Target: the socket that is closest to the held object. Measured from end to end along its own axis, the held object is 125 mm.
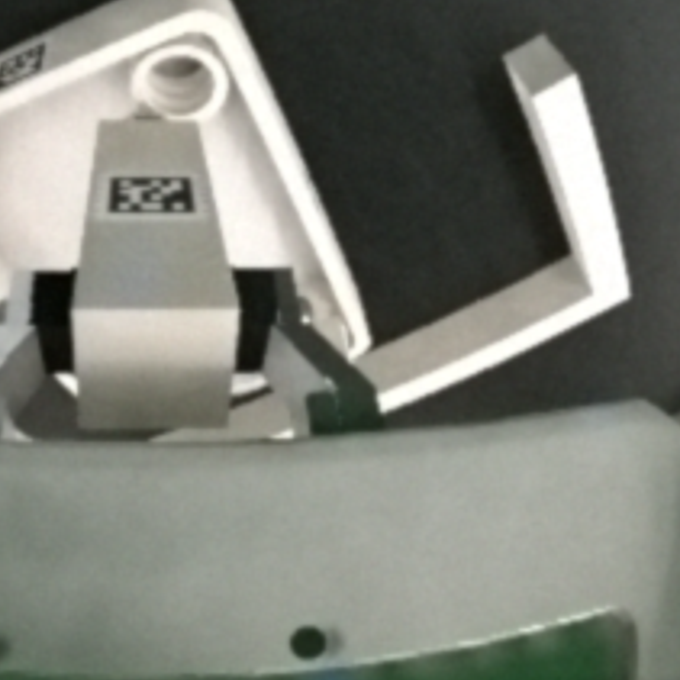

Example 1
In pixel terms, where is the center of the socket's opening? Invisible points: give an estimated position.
[179, 86]

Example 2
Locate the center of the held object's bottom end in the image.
[147, 135]

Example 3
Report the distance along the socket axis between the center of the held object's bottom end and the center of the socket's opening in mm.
4.8 mm

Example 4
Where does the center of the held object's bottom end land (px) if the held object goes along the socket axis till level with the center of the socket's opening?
[146, 127]

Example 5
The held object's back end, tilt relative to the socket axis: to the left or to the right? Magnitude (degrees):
Right, 1°

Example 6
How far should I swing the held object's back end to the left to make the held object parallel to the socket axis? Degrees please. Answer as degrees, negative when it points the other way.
1

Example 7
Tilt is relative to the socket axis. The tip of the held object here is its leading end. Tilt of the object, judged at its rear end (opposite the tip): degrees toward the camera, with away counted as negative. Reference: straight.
16°

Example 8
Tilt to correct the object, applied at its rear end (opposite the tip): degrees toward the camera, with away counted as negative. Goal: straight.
-16°

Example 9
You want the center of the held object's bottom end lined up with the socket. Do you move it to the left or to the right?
Right

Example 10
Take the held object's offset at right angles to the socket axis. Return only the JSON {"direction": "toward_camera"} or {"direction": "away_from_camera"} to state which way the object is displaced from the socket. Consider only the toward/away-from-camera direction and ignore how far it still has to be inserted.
{"direction": "away_from_camera"}
